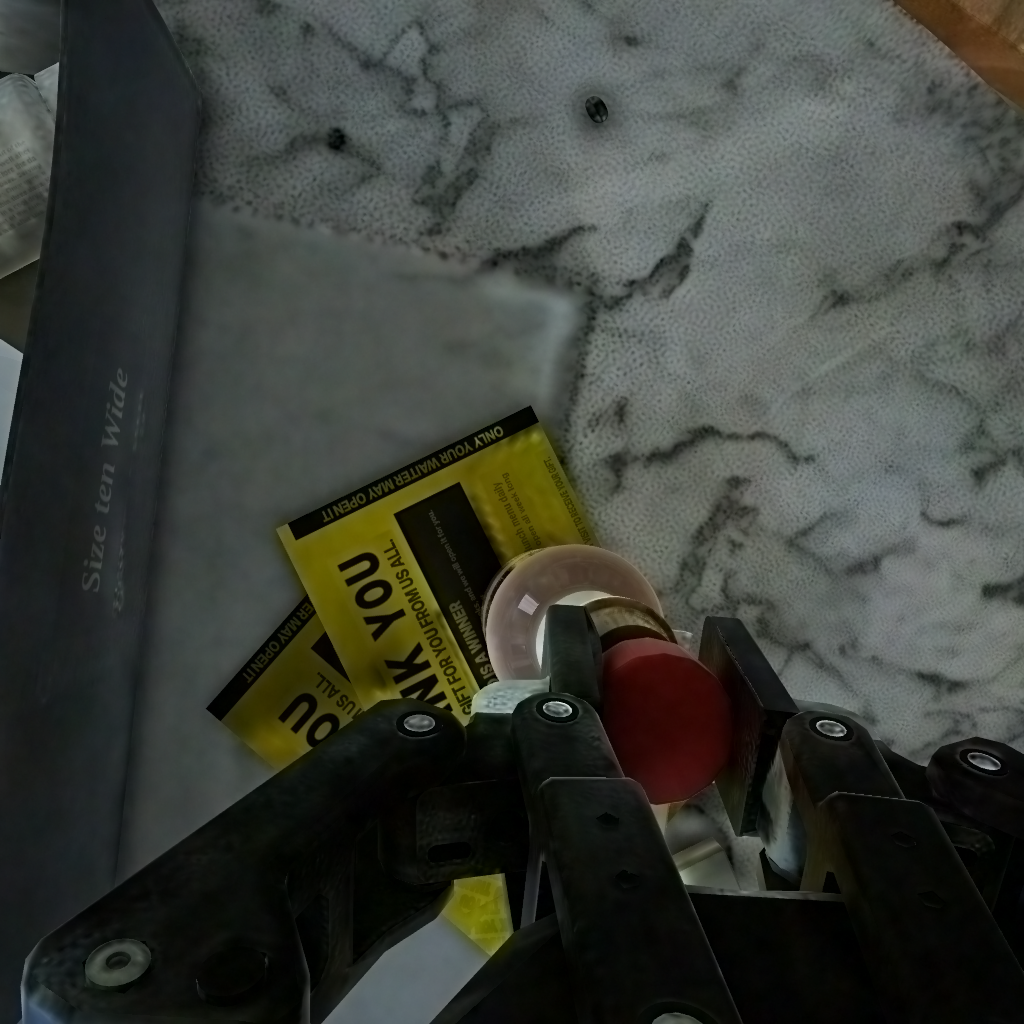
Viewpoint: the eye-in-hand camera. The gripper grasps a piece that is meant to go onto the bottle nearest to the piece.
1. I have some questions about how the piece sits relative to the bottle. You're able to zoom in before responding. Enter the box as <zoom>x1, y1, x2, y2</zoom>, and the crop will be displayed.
<zoom>520, 570, 820, 870</zoom>
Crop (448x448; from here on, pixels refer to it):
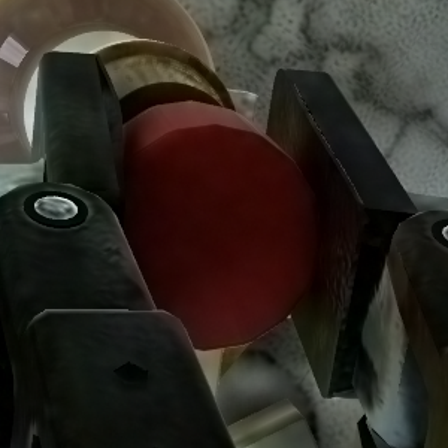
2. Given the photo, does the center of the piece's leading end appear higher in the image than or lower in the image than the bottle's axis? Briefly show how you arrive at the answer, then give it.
Leading end at (185, 202), bottle at (167, 158)
Gap along the axis ≈ 5.1 mm
Pushed straight on, it lands at (177, 195)
Its miss has a component of 37.2 px toward the bottom of the picture
Scale that way ≈ 8.46 px/mm
Offset = 37.2 / 8.46 = 4.4 mm
So: lower
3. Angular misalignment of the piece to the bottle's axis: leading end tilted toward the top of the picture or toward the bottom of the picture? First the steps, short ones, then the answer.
Leading end at (185, 202)
10 mm back along its center line: (202, 227)
If it were straight, that would be at (203, 216)
The difference has a component of 10.3 px toward the bottom of the picture
At about 9.33 px/mm, that's 10.3 / 9.33 = 1.1 mm
Its tail end leans asin(1.1 / 10) = 6° that way, so its leading end points toward the top of the picture
So: up
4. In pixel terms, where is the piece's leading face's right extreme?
(287, 201)
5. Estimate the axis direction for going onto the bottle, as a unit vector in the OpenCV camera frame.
[-0.05, 0.05, 1.00]
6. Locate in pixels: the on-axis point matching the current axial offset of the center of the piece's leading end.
(175, 163)
